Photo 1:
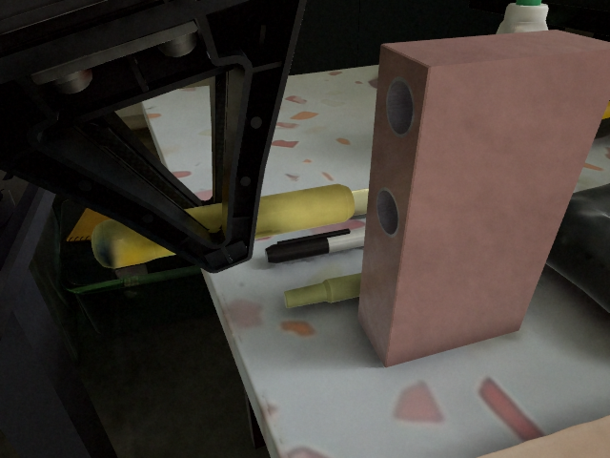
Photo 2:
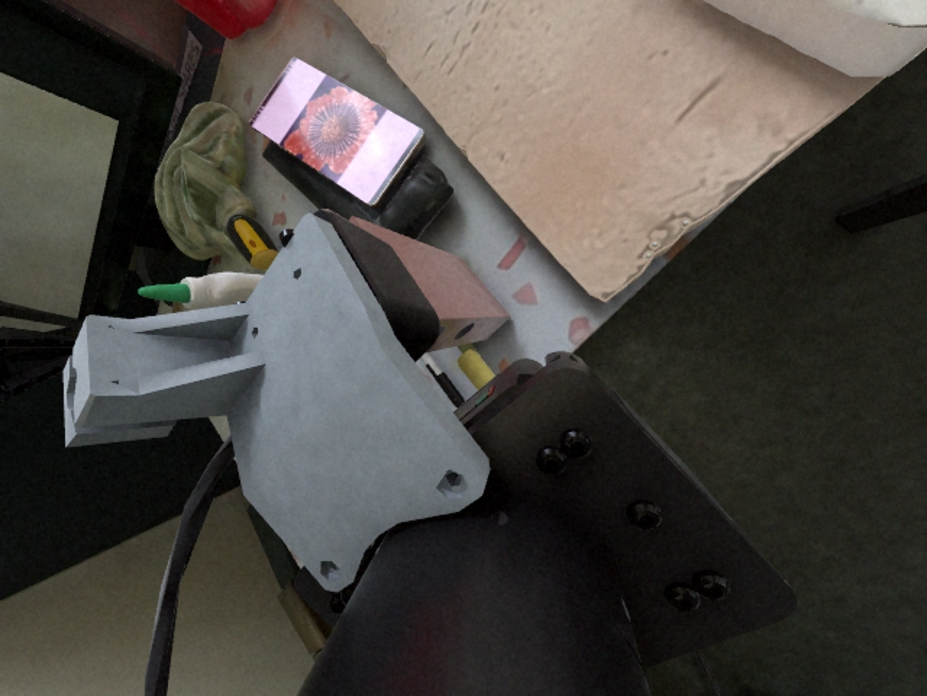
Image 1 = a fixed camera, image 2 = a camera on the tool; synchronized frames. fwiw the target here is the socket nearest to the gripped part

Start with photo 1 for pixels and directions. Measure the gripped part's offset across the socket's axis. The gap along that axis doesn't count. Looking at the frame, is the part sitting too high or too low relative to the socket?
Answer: Too high
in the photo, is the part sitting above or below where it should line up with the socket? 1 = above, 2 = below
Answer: 1
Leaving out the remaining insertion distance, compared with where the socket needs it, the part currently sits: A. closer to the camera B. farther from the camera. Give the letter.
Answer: B
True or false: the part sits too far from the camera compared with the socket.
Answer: True
